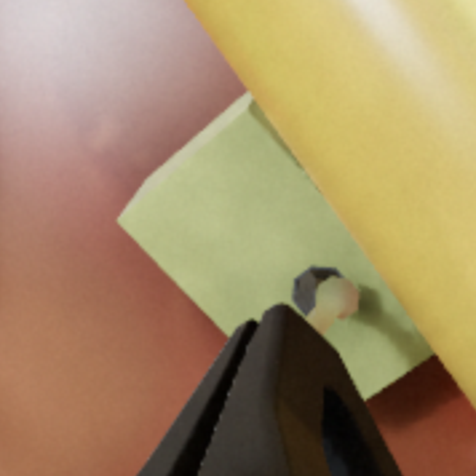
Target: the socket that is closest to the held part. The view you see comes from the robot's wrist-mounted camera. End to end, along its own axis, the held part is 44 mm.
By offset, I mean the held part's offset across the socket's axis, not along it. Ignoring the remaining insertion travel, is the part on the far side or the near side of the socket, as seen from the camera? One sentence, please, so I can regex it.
It is on the near side.
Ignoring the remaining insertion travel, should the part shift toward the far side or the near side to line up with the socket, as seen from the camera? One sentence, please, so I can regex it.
It should shift toward the far side.
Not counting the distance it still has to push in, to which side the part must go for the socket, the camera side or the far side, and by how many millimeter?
To the far side, 2 mm.
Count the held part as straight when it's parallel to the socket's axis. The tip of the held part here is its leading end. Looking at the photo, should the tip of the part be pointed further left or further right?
It should be pointed further left.
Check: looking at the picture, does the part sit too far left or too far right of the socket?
Too far right
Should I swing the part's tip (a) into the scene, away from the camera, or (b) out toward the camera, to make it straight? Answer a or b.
b
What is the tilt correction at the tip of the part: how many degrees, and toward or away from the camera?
7° toward the camera
